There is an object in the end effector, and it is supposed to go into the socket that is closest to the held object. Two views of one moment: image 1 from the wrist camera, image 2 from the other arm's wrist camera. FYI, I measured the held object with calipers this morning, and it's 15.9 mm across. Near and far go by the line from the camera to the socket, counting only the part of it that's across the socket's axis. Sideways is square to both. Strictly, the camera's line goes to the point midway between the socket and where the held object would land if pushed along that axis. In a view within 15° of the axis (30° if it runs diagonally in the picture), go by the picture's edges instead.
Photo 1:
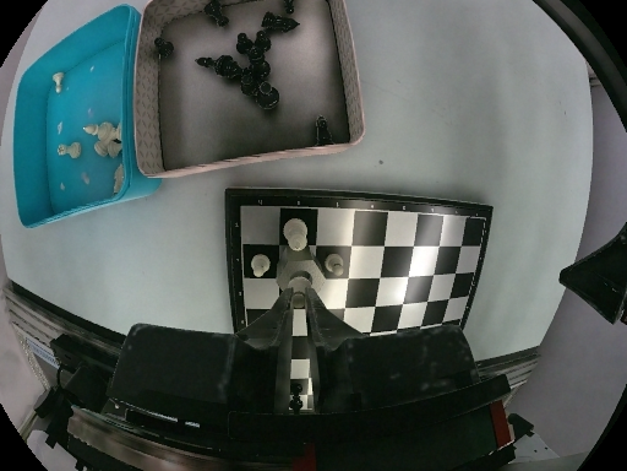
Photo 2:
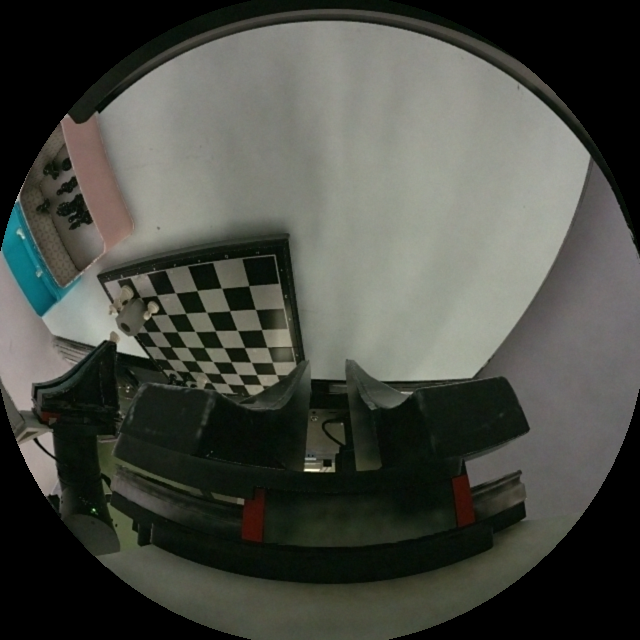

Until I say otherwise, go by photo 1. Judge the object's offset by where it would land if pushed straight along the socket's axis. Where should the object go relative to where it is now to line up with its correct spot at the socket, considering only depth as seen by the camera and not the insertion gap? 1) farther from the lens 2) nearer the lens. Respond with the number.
1
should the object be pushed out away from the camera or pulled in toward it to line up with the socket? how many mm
pushed out away from the camera, 3.6 mm
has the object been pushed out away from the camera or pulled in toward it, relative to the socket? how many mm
pulled in toward the camera, 3.6 mm
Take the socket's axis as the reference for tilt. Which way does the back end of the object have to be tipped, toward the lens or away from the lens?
Away from the lens
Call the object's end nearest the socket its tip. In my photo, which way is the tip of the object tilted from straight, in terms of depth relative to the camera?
Away from the camera
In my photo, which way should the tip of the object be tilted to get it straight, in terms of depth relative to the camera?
Toward the camera
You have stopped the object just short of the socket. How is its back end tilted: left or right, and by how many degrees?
Left, 6.0°
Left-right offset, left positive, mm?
1.5 mm
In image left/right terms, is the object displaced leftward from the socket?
Yes
